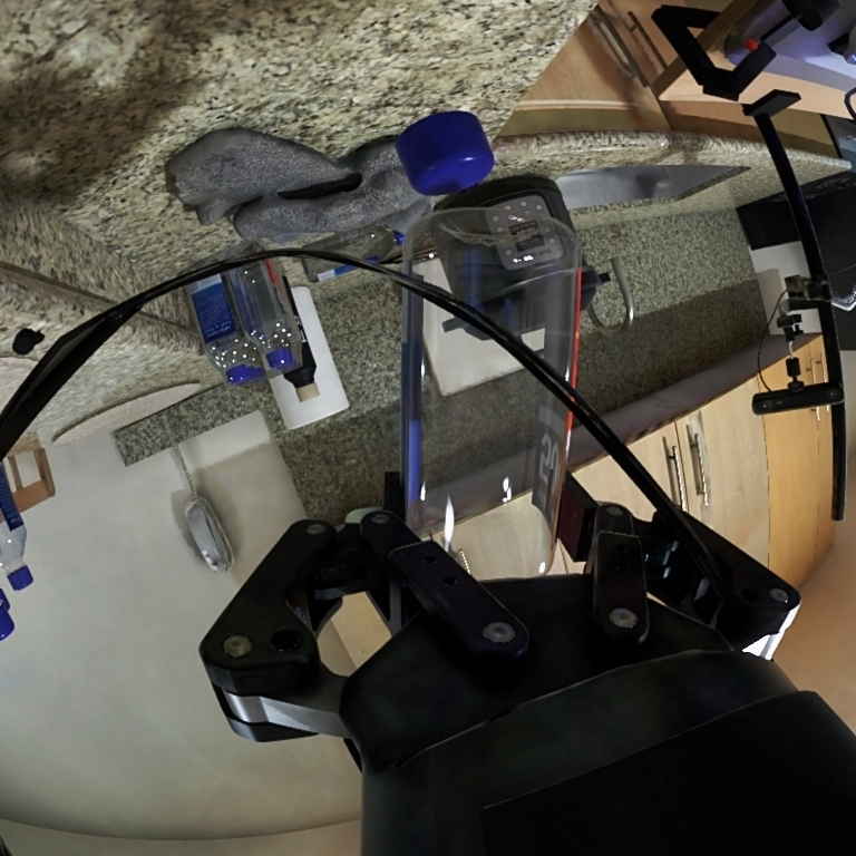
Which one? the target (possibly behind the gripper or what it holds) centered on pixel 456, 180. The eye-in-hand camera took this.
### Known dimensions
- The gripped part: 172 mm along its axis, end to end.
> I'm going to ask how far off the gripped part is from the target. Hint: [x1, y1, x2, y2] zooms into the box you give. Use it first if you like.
[350, 110, 690, 450]
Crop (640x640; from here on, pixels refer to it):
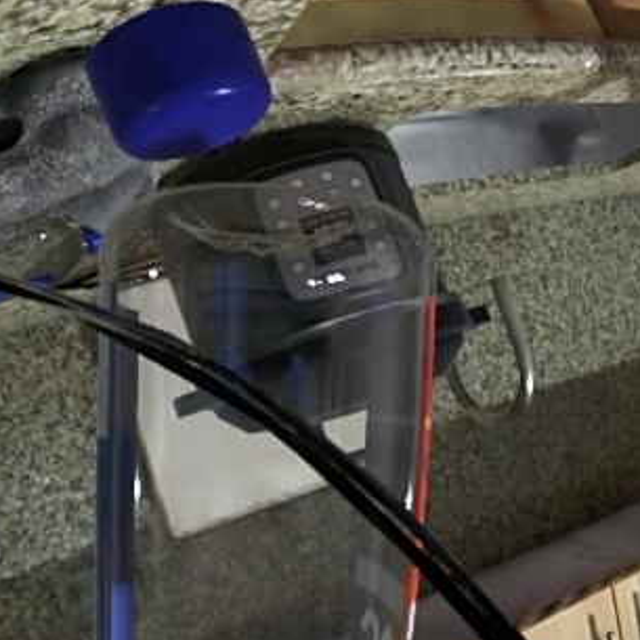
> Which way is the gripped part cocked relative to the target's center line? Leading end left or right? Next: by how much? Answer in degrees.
Right, 20.8°
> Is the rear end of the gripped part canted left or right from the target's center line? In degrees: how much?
Left, 20.8°
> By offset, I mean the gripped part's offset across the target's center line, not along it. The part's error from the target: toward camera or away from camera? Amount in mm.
Away from camera, 14.5 mm.
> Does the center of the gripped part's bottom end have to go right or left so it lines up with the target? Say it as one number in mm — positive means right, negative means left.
-5.6
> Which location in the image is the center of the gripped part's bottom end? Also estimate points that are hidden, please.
(264, 212)
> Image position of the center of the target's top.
(201, 132)
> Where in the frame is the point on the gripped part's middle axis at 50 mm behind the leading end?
(257, 463)
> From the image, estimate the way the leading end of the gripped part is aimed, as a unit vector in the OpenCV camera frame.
[0.02, -0.97, -0.24]
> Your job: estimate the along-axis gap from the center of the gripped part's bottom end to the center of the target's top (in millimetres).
15.2 mm
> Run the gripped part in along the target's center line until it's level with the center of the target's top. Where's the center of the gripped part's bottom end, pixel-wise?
(238, 145)
